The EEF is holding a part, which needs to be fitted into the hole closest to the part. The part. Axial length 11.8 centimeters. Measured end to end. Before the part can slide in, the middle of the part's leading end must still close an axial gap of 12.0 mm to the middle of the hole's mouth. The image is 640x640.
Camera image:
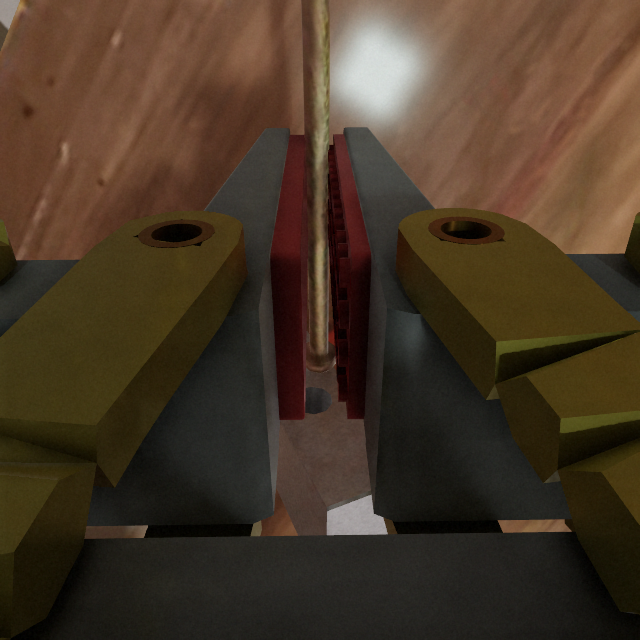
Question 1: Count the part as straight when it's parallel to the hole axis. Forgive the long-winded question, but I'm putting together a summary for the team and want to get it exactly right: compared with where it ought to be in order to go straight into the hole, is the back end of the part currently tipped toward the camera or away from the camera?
Toward
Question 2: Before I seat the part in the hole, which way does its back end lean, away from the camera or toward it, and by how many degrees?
Toward the camera, by 7 degrees.
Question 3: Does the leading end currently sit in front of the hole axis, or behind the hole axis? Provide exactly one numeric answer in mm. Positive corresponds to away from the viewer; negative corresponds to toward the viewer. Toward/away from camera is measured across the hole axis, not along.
0.7
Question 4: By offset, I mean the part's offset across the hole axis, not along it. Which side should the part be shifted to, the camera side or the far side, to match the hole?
The camera side, 0.7 mm.
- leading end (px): (319, 362)
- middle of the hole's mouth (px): (312, 400)
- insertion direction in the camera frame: [0.00, 0.83, 0.56]
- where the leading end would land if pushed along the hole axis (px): (319, 398)
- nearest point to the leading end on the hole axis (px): (312, 364)
